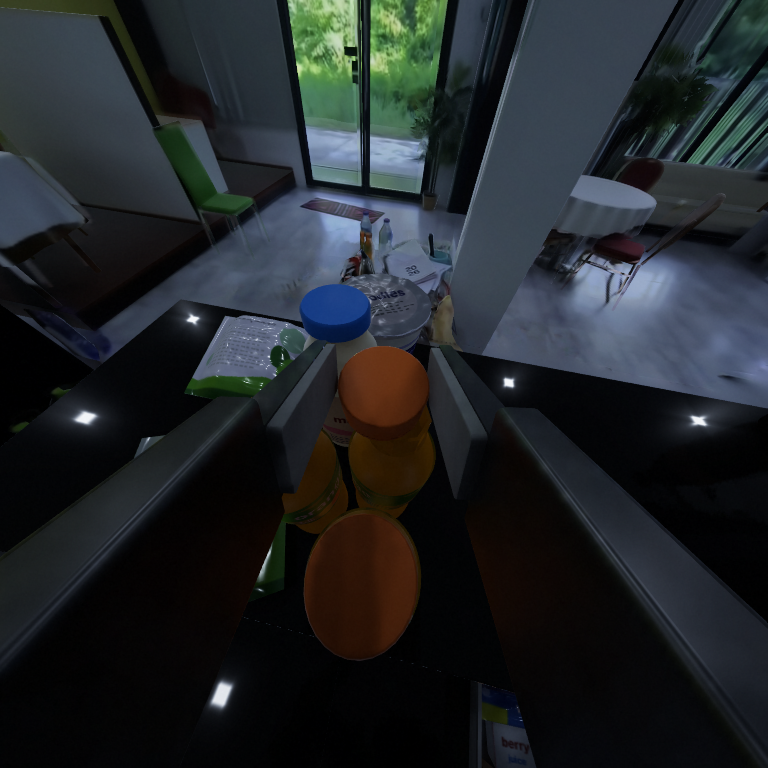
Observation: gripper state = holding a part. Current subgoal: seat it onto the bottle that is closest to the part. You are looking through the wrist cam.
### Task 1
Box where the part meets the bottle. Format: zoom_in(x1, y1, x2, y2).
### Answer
zoom_in(310, 330, 500, 520)
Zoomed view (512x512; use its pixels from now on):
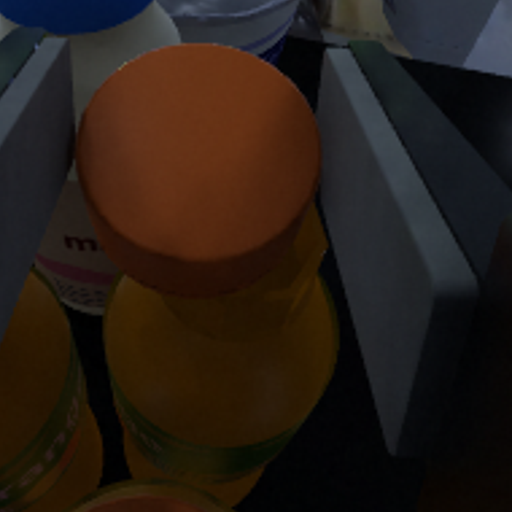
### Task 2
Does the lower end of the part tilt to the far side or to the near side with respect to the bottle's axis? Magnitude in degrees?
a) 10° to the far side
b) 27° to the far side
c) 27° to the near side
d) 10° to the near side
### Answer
a
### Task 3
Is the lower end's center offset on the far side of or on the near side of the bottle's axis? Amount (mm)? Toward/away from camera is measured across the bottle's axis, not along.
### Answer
Far side, 1.4 mm
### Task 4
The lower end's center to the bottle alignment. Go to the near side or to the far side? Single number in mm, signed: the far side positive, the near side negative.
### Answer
-1.4
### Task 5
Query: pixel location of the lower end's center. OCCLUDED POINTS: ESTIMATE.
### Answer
(196, 193)
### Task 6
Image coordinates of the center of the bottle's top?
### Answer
(242, 226)
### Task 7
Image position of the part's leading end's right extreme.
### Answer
(302, 210)
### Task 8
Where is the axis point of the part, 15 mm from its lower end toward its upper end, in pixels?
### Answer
(198, 150)
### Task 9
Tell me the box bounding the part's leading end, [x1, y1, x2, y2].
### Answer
[89, 101, 302, 300]
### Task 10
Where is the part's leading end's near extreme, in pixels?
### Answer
(177, 299)
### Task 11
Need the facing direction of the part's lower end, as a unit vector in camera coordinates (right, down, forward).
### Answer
[-0.03, 0.44, 0.90]
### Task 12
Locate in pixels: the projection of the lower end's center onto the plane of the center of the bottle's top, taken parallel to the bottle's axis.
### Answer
(194, 210)
